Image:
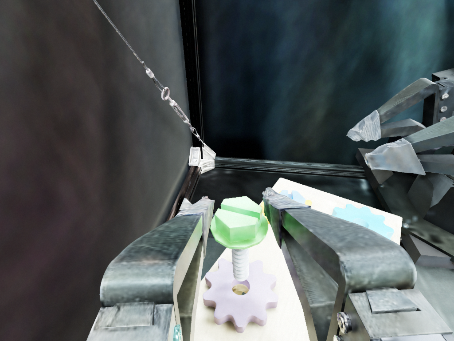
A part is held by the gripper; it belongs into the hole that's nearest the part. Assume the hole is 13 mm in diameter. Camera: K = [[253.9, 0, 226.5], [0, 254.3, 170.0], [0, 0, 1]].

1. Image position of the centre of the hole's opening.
(240, 285)
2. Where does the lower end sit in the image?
(241, 274)
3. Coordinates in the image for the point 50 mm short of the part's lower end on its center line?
(239, 223)
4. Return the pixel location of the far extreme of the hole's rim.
(240, 277)
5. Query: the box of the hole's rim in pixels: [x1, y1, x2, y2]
[231, 277, 249, 295]
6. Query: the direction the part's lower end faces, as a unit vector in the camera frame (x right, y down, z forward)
[0.05, 0.83, 0.56]
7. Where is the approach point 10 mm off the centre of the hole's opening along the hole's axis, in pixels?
(240, 277)
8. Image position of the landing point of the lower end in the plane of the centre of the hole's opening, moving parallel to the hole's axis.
(240, 283)
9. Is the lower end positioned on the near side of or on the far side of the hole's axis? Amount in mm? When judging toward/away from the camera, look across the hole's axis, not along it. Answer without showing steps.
Far side, 1.8 mm
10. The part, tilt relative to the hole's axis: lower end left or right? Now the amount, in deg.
Right, 2 degrees
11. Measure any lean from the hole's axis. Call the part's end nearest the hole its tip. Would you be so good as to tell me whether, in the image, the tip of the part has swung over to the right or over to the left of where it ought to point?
It has swung 2° over to the right.
